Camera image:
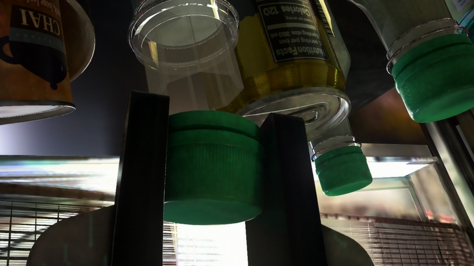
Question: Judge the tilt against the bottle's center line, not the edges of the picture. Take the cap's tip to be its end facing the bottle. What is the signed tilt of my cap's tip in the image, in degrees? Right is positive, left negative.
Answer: 12°
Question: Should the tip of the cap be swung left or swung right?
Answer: It should be swung left.
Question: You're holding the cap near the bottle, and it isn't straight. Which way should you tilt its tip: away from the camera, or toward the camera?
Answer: toward
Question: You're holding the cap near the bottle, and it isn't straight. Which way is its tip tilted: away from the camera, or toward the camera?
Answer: away
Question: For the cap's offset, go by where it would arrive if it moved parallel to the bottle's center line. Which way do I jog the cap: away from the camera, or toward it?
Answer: toward
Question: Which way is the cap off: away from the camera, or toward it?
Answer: away
